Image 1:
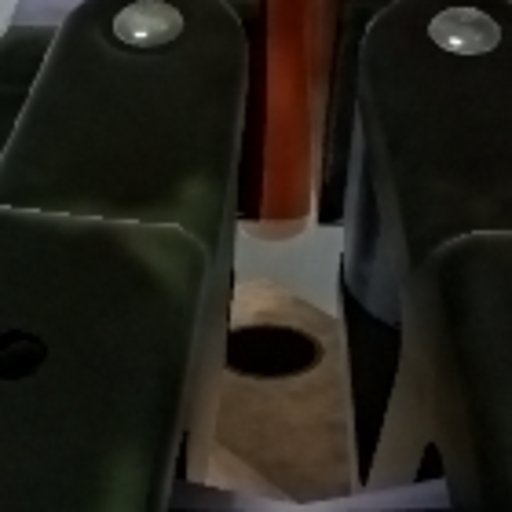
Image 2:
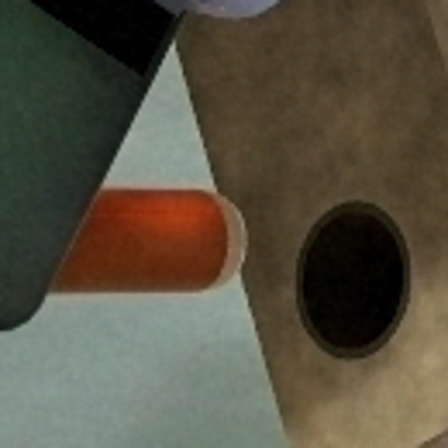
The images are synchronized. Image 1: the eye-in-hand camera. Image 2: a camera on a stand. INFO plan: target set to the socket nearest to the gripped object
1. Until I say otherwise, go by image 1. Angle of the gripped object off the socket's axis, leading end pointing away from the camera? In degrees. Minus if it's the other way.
-4
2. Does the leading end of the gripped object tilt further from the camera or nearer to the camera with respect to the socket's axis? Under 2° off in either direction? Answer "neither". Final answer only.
Nearer
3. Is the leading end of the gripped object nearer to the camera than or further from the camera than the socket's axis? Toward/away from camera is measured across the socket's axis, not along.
Nearer
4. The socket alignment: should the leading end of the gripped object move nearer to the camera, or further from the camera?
Further
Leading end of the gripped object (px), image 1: [272, 230]
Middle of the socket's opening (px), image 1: [267, 350]
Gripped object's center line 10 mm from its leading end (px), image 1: [276, 143]
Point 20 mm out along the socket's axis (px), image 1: [275, 195]
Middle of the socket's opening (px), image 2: [352, 280]
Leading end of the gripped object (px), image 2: [216, 241]
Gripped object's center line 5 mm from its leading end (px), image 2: [169, 241]
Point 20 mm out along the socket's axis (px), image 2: [178, 266]
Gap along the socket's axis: 16.7 mm
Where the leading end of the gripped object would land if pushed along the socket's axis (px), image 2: [360, 254]
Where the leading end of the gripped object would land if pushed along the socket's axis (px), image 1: [264, 360]
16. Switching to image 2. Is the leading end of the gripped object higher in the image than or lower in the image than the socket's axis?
Higher
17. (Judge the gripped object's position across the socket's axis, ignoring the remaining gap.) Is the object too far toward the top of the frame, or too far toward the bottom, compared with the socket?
Too far toward the top
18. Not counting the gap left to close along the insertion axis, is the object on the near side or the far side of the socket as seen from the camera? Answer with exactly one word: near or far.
near
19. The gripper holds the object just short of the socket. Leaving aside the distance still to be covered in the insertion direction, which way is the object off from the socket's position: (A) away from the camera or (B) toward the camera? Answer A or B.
B
